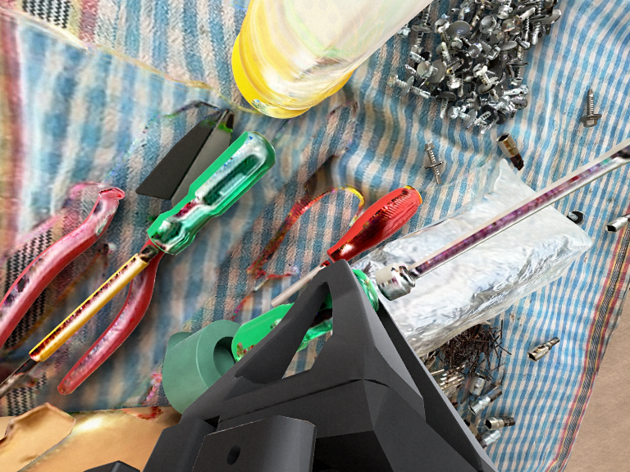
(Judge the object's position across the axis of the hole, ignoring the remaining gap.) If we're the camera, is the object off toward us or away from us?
toward us
